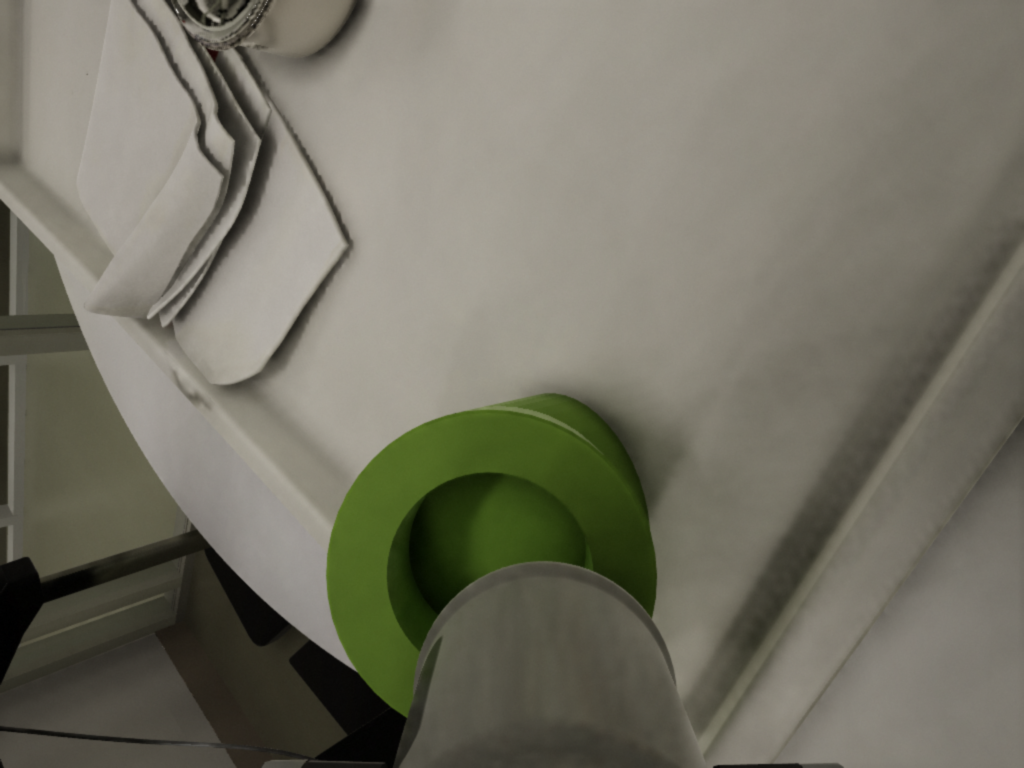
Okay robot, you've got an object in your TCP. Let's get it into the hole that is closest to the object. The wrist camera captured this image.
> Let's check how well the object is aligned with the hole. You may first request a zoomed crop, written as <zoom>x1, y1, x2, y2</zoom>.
<zoom>270, 238, 800, 768</zoom>
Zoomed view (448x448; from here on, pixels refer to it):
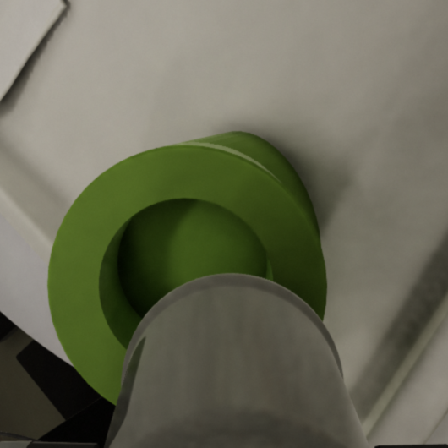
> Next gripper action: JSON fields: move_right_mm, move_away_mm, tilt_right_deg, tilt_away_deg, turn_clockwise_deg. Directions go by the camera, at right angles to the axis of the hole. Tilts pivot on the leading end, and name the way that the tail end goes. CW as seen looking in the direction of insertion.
{"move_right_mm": -13.3, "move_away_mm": -9.9, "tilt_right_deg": -1, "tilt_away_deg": 1, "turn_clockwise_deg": 0}
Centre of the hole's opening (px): [185, 285]
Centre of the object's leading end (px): [231, 381]
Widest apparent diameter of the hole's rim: 177 px
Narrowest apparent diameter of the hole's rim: 173 px
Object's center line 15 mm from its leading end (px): [233, 419]
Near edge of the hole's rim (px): [195, 198]
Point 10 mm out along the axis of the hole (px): [182, 297]
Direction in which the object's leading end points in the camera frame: [0.03, 0.02, 1.00]
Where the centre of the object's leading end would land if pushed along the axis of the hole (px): [231, 329]
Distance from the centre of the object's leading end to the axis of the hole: 1.66 cm
